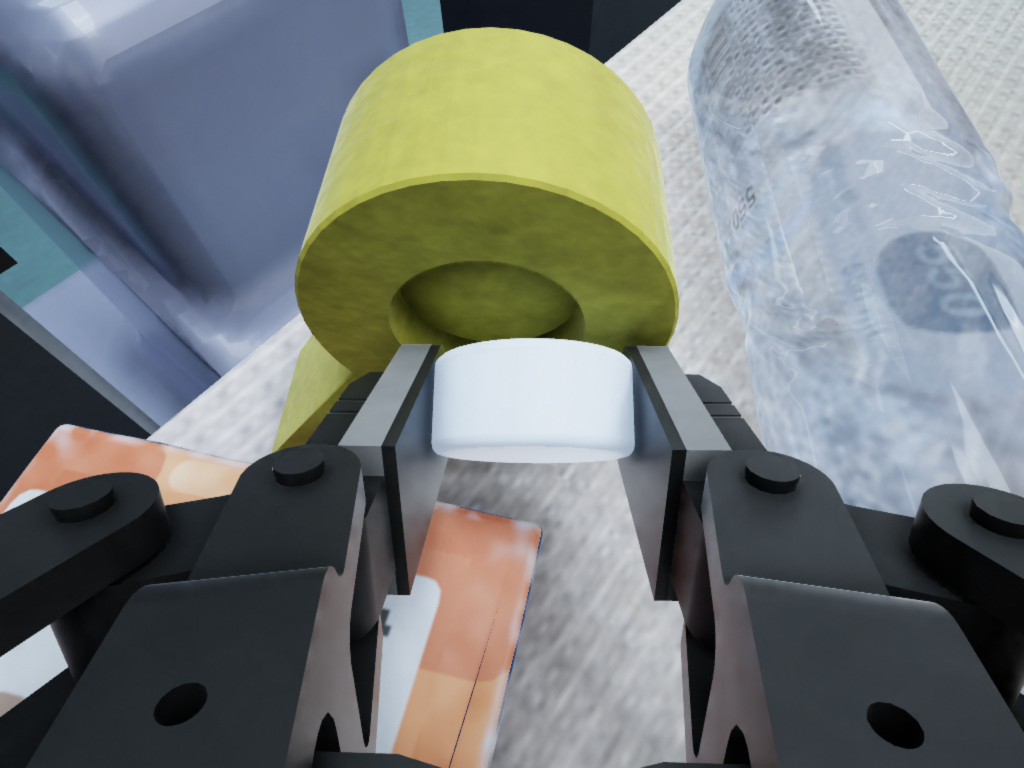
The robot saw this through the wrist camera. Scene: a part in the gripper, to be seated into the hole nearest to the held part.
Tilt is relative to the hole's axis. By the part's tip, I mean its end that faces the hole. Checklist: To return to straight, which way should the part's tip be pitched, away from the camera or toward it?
The tip should be pitched 19.1° away from the camera.
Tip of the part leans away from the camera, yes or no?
No
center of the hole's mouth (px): [487, 329]
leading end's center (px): [532, 363]
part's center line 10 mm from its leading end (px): [532, 424]
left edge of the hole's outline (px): [389, 323]
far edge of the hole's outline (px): [486, 380]
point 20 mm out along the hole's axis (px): [477, 435]
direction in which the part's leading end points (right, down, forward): [0.01, -0.98, 0.21]
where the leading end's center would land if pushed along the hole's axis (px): [533, 331]
